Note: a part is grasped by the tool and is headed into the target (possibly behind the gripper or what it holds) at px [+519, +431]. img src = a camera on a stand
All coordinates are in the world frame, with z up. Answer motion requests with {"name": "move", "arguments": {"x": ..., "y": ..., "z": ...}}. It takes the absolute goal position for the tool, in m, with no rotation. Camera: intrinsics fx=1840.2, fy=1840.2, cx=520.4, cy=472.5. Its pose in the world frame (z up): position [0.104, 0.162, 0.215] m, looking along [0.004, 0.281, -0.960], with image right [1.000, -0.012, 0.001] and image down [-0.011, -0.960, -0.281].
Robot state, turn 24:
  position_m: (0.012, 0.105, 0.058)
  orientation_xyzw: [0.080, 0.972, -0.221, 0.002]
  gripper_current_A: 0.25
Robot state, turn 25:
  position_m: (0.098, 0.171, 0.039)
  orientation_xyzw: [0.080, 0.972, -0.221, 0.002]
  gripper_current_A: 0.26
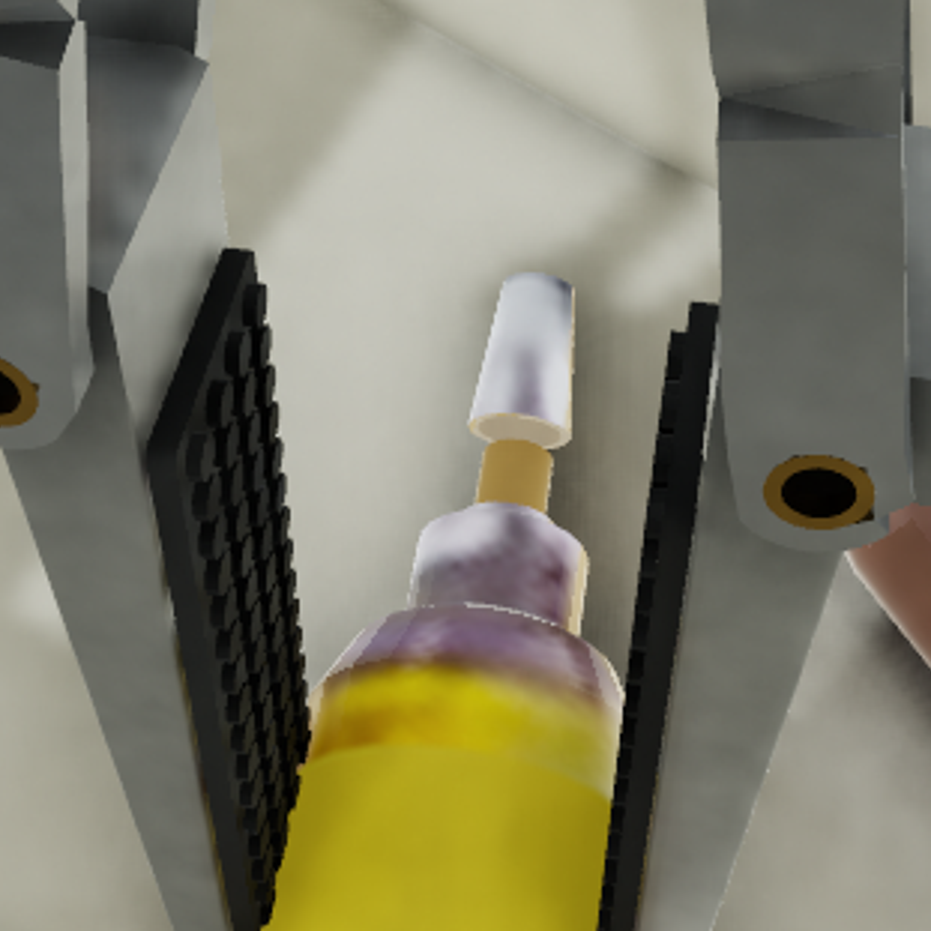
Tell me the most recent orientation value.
[0.080, 0.972, -0.221, 0.002]
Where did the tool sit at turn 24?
(0.012, 0.105, 0.058)
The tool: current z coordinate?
0.039
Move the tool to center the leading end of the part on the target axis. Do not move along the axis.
{"name": "move", "arguments": {"x": 0.098, "y": 0.171, "z": 0.043}}
